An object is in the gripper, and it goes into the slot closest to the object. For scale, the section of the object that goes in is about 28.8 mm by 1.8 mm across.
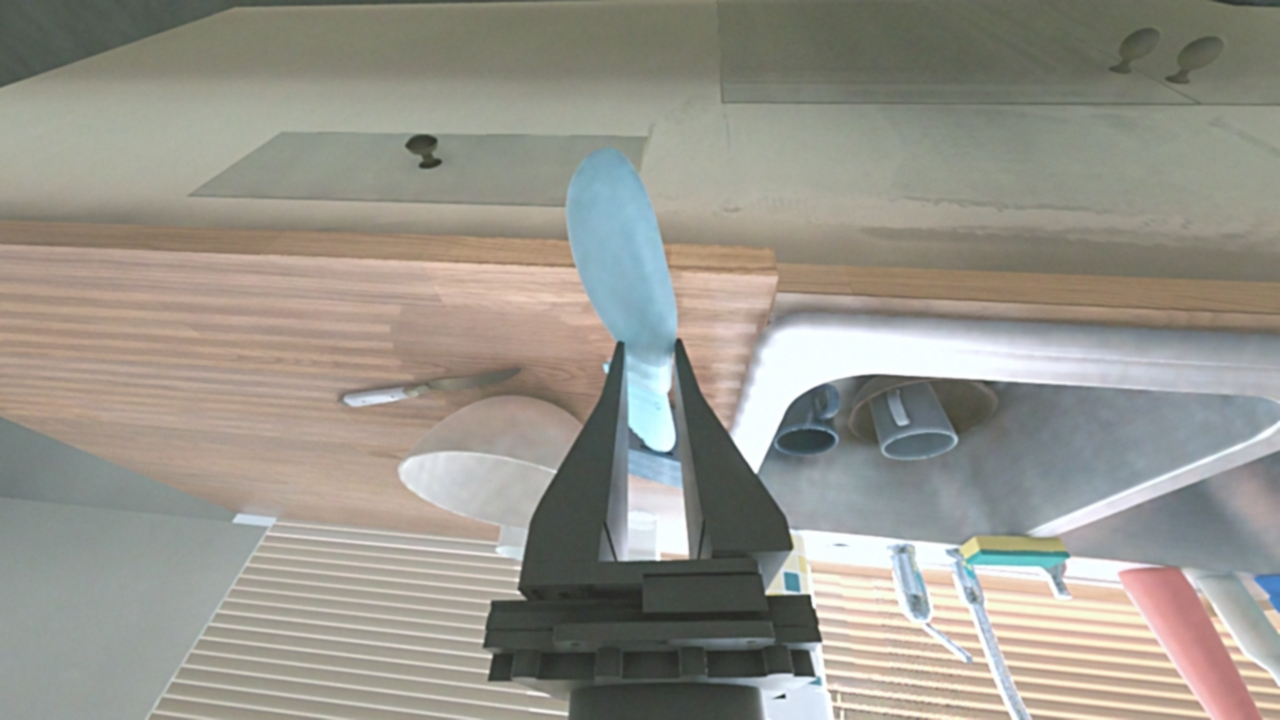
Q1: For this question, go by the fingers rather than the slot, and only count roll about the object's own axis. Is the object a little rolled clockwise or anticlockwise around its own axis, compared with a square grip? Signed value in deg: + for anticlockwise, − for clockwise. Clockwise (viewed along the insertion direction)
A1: -23
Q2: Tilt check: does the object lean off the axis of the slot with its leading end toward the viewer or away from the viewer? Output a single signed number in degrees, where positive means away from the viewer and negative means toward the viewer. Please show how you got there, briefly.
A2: If it were straight, the object would be seen about 27° from end-on
It's seen about 12° from end-on
Its tail end leans 27 - 12 = 15° toward the viewer, so its leading end points away from the viewer
Answer: 15
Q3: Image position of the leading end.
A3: (656, 449)
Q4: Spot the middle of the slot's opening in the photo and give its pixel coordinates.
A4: (656, 450)
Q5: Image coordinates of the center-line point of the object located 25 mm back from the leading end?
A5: (655, 442)
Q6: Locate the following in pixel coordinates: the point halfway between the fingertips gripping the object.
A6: (652, 349)
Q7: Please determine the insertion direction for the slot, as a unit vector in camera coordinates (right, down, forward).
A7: [0.10, 0.63, 0.77]
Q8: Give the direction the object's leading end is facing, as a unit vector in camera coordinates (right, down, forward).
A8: [0.07, 0.41, 0.91]
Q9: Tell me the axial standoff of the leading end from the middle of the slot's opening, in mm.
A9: 1.2
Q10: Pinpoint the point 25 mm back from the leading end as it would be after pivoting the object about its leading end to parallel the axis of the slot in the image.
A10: (654, 435)
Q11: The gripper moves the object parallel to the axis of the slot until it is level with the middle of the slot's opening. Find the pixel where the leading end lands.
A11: (656, 450)
